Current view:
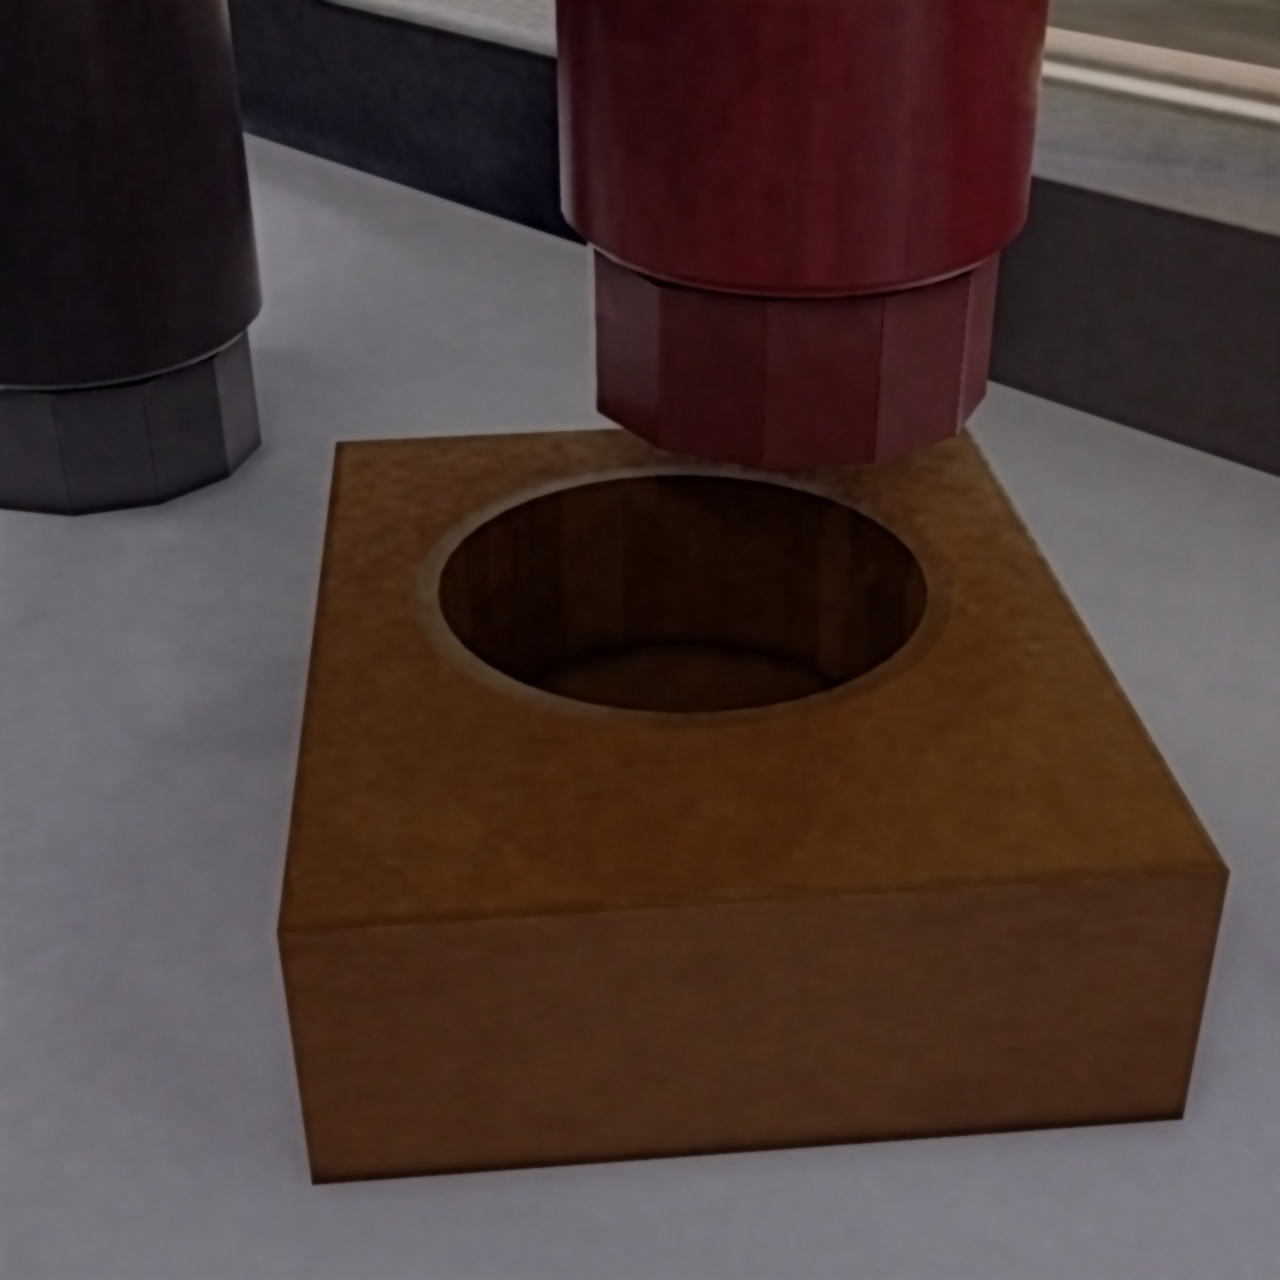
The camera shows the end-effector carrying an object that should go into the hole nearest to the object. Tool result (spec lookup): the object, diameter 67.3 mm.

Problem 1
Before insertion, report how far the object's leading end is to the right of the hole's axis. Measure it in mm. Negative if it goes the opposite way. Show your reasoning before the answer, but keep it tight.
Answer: Bottom at [784, 382], hole at [681, 580]
Gap along the axis ≈ 13.6 mm
Pushed straight in, it lands at [782, 462]
Its miss has a component of 98.3 px to the right
Scale that way ≈ 6.74 px/mm
Offset = 98.3 / 6.74 = 14.6 mm
So: +14.6
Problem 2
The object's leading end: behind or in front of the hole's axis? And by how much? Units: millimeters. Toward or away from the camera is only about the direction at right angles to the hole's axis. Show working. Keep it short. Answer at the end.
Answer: Bottom at [784, 382], hole at [681, 580]
Gap along the axis ≈ 13.6 mm
Pushed straight in, it lands at [782, 462]
Its miss has a component of 118.5 px away from the viewer
Scale that way ≈ 3.06 px/mm
Offset = 118.5 / 3.06 = 38.7 mm
So: Behind, 38.7 mm
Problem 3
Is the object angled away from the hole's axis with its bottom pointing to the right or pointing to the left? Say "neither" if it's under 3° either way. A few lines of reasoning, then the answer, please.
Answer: Bottom at [784, 382]
50 mm back along its center line: [797, 50]
If it were straight, that would be at [795, 49]
The difference has a component of 2.1 px to the right
At about 7.18 px/mm, that's 2.1 / 7.18 = 0.3 mm
Its top leans asin(0.3 / 50) = 0° that way
So: neither
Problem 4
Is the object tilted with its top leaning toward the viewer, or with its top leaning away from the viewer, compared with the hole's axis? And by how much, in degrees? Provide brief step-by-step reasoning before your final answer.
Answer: If it were straight, the object would be seen about 67° from end-on
It's seen about 67° from end-on
Its top leans 67 - 67 = 0°
So: 0°
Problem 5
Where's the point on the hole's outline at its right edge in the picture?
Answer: [927, 584]
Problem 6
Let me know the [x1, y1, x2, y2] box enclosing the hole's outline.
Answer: [437, 475, 927, 712]
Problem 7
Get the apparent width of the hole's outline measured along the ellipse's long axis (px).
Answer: 489 px
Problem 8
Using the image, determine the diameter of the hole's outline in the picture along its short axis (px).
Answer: 236 px
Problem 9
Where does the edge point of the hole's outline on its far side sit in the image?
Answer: [688, 474]
